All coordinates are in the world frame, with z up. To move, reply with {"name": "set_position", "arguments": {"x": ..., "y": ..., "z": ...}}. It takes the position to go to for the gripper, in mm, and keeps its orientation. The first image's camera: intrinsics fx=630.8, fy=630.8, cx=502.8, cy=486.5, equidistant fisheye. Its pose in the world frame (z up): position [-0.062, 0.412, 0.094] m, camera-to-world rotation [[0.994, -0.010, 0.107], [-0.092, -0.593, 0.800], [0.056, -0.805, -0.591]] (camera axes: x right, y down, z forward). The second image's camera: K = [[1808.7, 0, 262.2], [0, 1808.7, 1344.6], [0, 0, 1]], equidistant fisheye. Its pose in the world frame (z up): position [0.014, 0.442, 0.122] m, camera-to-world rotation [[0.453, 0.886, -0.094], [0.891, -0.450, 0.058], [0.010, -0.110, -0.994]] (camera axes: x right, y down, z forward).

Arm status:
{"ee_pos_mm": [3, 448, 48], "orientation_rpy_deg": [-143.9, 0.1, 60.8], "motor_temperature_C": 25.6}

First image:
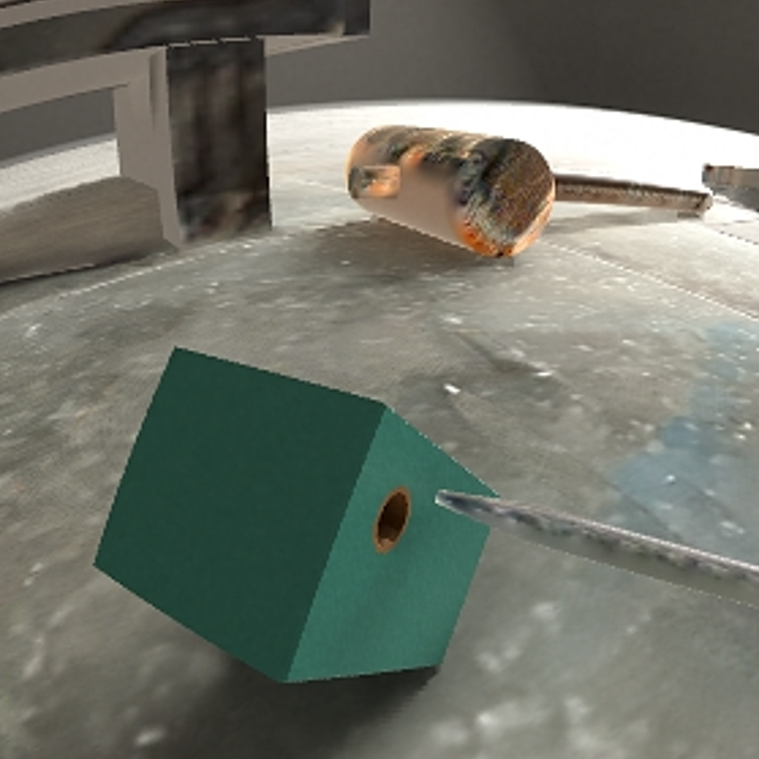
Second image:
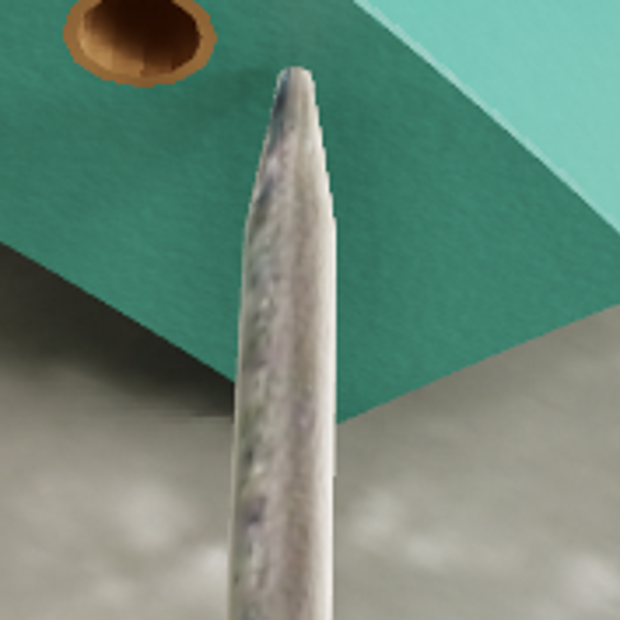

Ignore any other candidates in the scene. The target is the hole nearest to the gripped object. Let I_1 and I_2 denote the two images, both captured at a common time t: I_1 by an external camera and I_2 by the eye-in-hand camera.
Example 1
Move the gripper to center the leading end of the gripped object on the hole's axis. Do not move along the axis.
{"name": "set_position", "arguments": {"x": -2, "y": 440, "z": 50}}
